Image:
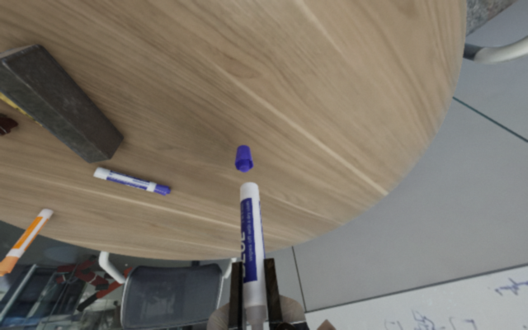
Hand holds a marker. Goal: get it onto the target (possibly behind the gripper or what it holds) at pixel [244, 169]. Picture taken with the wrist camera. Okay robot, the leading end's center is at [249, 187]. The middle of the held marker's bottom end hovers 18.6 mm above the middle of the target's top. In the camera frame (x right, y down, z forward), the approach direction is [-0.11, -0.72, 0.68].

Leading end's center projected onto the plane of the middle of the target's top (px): [248, 173]
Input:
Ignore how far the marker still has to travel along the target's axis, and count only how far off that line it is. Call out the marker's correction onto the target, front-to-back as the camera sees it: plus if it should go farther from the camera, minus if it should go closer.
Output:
-6.2 mm
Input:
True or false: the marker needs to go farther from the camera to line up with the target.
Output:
False
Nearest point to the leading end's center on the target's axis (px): [245, 184]
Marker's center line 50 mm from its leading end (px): [252, 239]
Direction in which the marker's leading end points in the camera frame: [-0.10, -0.71, 0.70]
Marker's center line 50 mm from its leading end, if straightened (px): [252, 239]
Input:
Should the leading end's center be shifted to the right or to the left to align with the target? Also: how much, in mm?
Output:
Left, 3.5 mm
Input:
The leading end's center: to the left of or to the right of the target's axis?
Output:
Right
